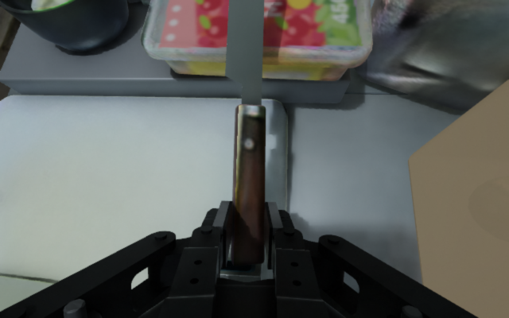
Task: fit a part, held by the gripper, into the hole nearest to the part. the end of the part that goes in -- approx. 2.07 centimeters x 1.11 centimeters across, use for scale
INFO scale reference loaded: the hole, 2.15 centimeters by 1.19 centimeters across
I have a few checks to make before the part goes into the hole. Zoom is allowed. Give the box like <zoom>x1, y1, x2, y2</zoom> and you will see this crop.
<zoom>170, 160, 310, 300</zoom>
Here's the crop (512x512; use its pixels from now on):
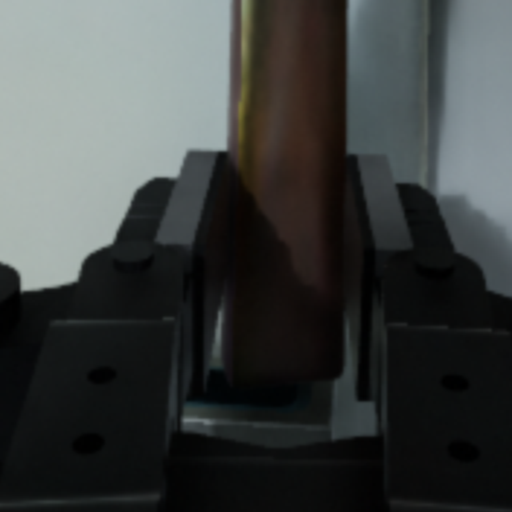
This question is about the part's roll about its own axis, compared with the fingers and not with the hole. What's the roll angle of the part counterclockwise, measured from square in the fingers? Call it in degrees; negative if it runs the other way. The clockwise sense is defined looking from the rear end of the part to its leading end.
13
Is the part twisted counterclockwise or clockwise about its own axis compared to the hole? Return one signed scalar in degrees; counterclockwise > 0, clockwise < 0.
18
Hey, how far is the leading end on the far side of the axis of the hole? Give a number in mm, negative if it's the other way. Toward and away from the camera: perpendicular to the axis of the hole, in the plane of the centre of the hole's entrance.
0.0
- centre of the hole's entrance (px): [235, 387]
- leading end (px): [282, 375]
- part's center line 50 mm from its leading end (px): [288, 89]
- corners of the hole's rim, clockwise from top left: [180, 367], [300, 374], [294, 408], [166, 401]
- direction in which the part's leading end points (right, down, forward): [-0.02, 1.00, 0.09]
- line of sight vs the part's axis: 63°
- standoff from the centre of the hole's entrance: 2.1 mm
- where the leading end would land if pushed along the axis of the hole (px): [282, 387]
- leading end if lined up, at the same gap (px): [235, 375]
